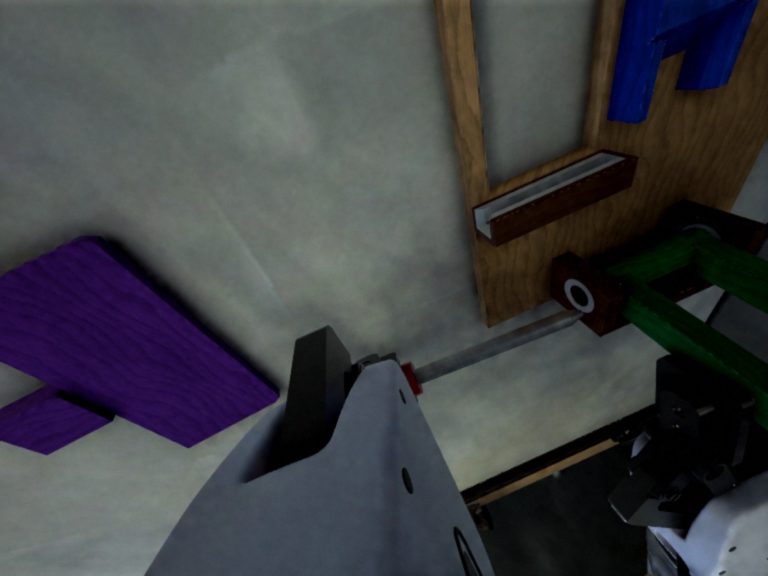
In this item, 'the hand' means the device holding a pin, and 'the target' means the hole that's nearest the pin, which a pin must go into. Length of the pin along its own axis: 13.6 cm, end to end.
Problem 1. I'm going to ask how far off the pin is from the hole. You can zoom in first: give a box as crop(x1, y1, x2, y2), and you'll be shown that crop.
crop(520, 250, 640, 370)
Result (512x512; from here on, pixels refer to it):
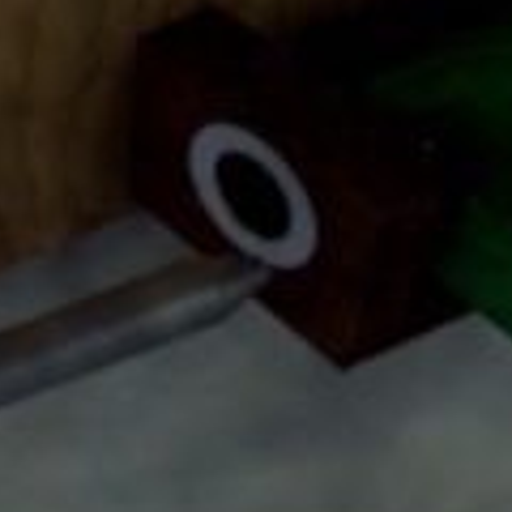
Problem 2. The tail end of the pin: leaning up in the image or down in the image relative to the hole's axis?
up
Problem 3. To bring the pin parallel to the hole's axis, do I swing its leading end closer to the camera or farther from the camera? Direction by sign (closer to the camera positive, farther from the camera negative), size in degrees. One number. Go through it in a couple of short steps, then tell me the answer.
If it were straight, the pin would be seen about 61° from end-on
It's seen about 67° from end-on
Its tail end leans 67 - 61 = 6° farther from the camera, so its leading end points closer to the camera
Answer: -6
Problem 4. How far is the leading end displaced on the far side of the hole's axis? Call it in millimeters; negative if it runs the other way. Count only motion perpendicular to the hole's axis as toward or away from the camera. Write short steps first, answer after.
Leading end at (262, 266), hole at (251, 194)
Gap along the axis ≈ 7.8 mm
Pushed straight in, it lands at (318, 241)
Its miss has a component of 29.2 px closer to the camera
Scale that way ≈ 4.54 px/mm
Offset = 29.2 / 4.54 = 6.4 mm
Answer: -6.4
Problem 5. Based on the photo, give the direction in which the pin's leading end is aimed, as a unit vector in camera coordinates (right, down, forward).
[0.91, -0.40, -0.12]
